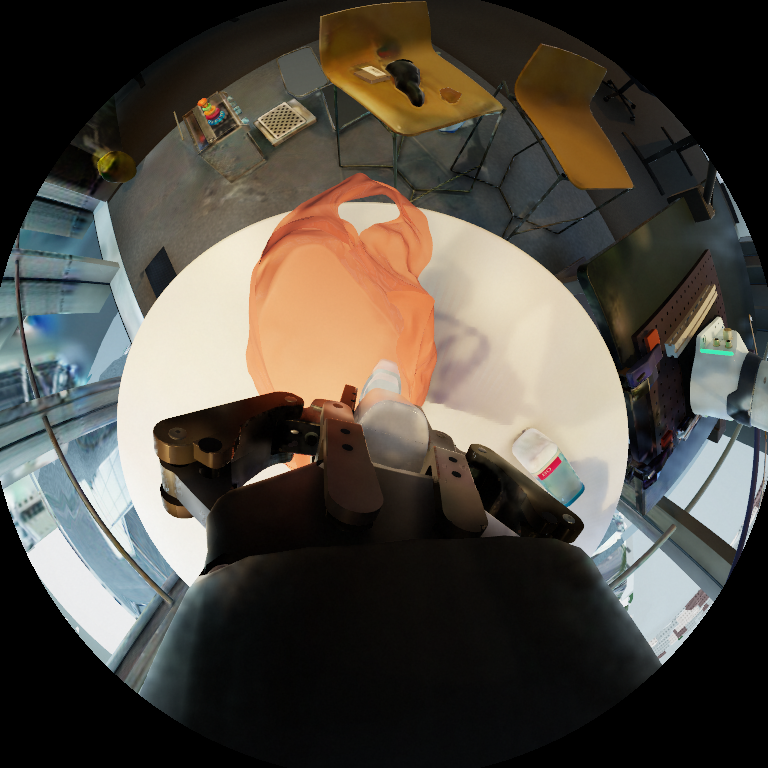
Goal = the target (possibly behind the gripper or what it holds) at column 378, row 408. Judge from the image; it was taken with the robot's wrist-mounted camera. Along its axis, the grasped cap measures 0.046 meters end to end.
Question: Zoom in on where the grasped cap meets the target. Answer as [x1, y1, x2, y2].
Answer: [300, 340, 460, 500]
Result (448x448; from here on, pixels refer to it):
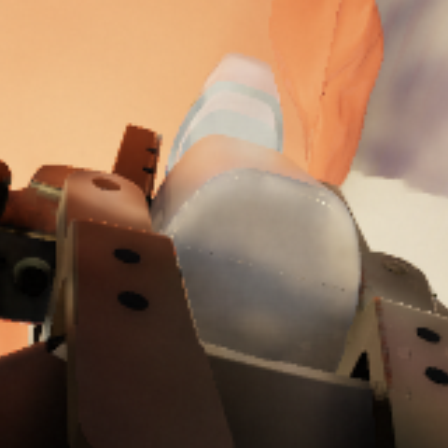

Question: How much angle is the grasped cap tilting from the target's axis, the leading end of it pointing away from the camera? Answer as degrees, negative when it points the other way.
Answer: 8

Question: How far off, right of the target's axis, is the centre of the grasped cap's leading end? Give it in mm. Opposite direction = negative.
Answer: 0.7

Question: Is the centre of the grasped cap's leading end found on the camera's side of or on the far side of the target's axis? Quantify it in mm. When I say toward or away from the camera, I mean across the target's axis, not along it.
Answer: 0.1 mm to the far side
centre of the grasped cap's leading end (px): [215, 255]
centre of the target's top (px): [219, 192]
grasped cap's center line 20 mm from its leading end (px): [224, 287]
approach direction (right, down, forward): [0.02, -0.20, 0.98]
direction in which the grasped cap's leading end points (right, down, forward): [-0.10, -0.08, 0.99]
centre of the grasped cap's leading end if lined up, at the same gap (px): [211, 254]
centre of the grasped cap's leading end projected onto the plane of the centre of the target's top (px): [222, 193]
